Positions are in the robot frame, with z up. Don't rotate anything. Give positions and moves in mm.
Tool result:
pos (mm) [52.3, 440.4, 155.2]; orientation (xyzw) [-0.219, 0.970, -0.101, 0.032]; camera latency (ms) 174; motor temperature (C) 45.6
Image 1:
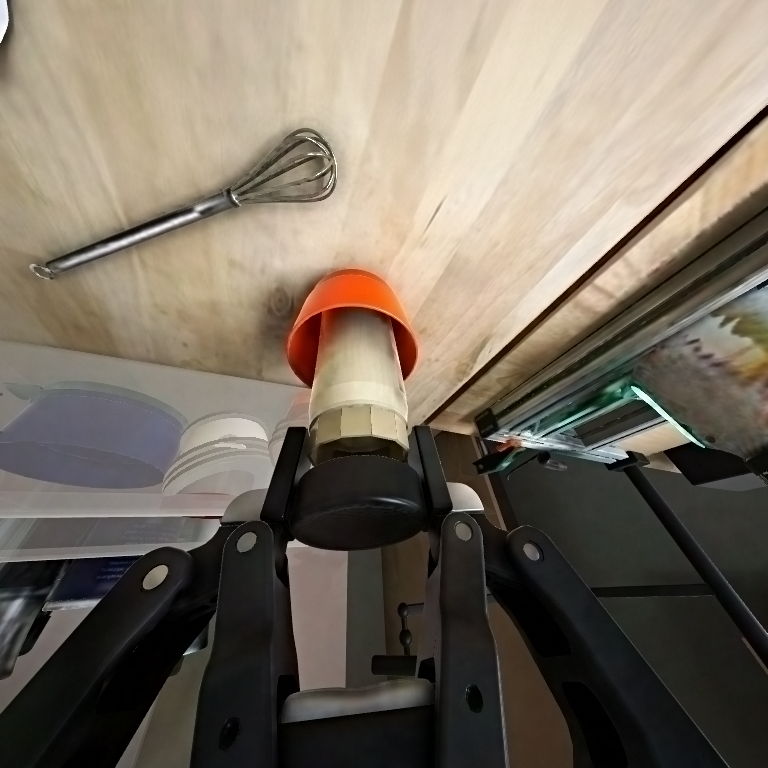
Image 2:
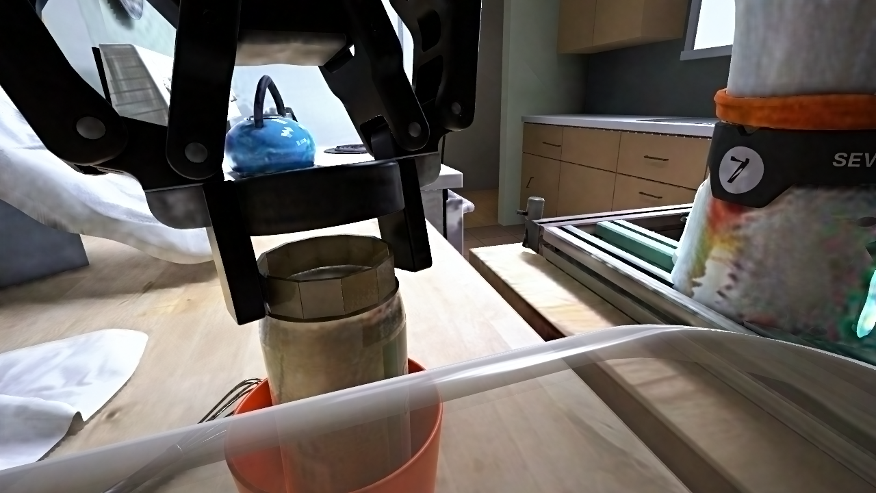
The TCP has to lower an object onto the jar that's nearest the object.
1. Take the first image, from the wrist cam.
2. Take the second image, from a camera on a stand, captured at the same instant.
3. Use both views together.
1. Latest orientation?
[-0.219, 0.970, -0.101, 0.032]
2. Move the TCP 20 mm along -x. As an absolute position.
[32.3, 440.4, 155.2]
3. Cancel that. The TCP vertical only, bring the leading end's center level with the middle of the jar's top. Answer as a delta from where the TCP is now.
[0.0, 0.0, -11.4]
